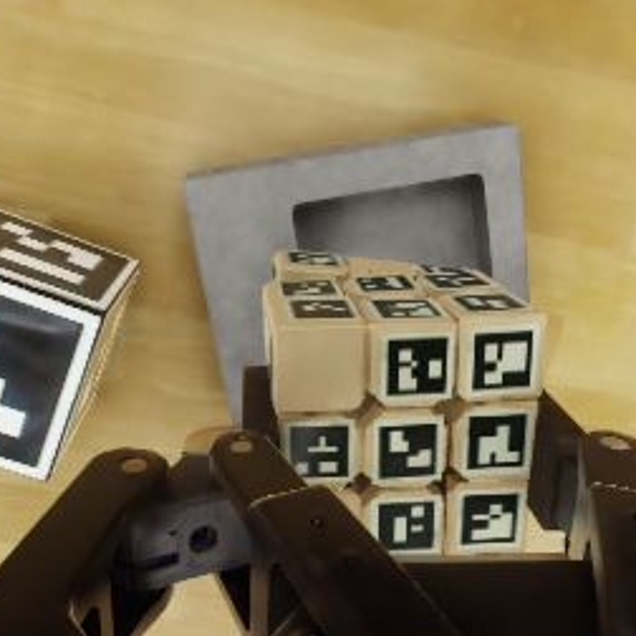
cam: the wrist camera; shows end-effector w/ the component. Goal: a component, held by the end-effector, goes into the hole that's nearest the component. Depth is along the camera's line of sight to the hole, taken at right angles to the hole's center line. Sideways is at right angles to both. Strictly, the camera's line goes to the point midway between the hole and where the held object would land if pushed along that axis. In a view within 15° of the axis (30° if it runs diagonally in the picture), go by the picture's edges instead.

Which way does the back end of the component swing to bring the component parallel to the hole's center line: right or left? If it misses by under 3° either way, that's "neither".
neither
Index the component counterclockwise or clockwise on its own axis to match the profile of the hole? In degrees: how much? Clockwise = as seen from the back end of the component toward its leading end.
15° counterclockwise
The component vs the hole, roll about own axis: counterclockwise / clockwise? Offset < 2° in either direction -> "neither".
Clockwise
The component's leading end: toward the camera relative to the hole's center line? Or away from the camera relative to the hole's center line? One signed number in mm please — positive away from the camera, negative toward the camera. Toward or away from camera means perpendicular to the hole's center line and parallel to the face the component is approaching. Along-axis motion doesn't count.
+5.3
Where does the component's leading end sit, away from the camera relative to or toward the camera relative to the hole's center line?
Away
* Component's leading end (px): (362, 352)
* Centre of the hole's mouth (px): (398, 280)
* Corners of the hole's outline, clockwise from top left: (290, 204), (485, 171), (498, 351), (319, 380)
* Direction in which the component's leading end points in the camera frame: [-0.04, -0.29, 0.96]
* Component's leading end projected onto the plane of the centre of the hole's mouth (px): (351, 322)
